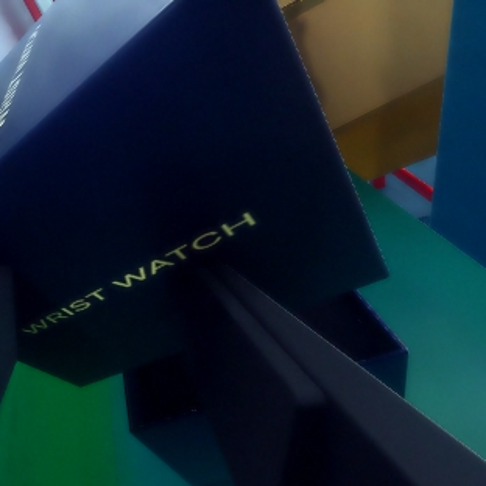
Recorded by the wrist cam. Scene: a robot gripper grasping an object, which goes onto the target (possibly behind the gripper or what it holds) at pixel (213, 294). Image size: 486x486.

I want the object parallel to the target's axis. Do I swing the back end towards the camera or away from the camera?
Away
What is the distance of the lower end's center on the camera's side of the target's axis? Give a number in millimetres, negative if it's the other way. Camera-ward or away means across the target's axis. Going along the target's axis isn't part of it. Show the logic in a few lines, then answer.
Lower end at (176, 229), target at (213, 294)
Gap along the axis ≈ 34.5 mm
Pushed straight on, it lands at (204, 286)
Its miss has a component of 10.2 px away from the camera
Scale that way ≈ 1.89 px/mm
Offset = 10.2 / 1.89 = 5.4 mm
Answer: -5.4
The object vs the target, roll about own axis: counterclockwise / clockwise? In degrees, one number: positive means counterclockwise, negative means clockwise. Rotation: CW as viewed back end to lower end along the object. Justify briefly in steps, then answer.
Across its lower end, its midline runs from (83, 280) to (307, 157)
Matched to the target, that would run from (84, 291) to (298, 147)
So it's rolled about 7° clockwise
Answer: -7
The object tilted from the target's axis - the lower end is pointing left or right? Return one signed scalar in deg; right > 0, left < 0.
14
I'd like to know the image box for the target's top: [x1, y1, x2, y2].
[108, 191, 413, 435]
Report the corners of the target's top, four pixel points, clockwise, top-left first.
(108, 263), (274, 191), (413, 352), (127, 435)
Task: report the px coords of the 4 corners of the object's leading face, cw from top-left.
(86, 209), (259, 91), (393, 277), (79, 388)
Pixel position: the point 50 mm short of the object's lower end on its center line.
(82, 134)
